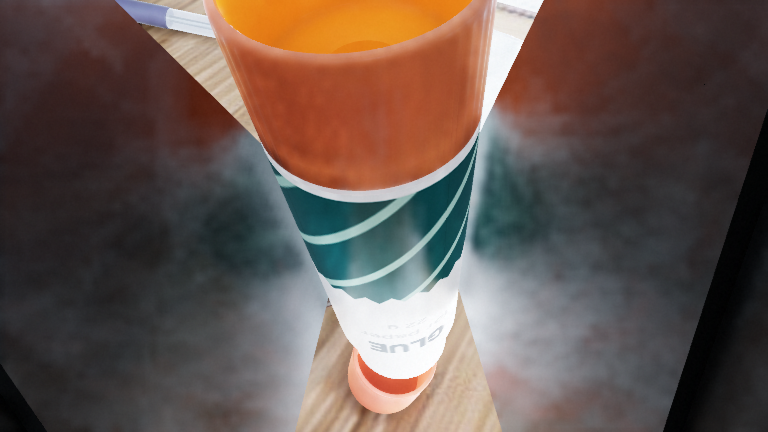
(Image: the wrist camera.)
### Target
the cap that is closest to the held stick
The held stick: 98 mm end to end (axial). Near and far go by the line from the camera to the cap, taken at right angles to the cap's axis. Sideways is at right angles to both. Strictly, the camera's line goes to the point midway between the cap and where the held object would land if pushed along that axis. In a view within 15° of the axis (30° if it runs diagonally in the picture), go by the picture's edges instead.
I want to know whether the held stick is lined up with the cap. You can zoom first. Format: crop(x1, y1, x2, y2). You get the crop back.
crop(250, 62, 620, 432)
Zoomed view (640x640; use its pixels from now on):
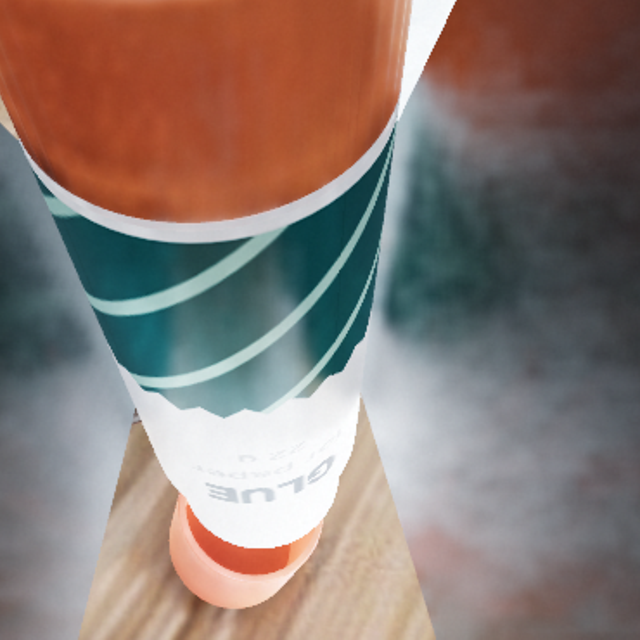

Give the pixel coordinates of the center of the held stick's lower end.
(260, 468)

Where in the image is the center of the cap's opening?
(251, 506)

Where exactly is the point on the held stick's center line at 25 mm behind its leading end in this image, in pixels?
(250, 400)

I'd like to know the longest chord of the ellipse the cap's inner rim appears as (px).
136 px

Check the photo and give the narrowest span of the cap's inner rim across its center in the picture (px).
127 px

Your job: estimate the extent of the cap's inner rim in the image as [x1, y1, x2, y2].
[185, 442, 316, 575]

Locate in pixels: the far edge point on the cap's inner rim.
(280, 450)

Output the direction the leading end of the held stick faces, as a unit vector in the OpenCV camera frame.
[0.08, 0.54, 0.84]

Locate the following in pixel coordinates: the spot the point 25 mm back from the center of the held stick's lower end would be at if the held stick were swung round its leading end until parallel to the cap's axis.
(294, 400)

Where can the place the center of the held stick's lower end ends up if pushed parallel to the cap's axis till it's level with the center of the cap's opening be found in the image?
(232, 522)

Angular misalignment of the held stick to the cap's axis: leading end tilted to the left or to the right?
right

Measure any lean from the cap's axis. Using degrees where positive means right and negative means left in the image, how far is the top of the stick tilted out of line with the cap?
-11°

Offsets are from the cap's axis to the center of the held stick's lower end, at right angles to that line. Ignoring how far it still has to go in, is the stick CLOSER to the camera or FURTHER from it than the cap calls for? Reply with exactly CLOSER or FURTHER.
CLOSER

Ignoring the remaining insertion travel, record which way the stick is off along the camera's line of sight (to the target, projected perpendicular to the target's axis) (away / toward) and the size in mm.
Toward, 4 mm

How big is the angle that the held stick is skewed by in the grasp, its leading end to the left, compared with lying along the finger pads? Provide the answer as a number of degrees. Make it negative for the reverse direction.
0

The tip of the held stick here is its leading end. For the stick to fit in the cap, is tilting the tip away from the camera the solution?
No

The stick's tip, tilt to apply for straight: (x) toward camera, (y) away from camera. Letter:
x

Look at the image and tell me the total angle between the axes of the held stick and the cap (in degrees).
13°
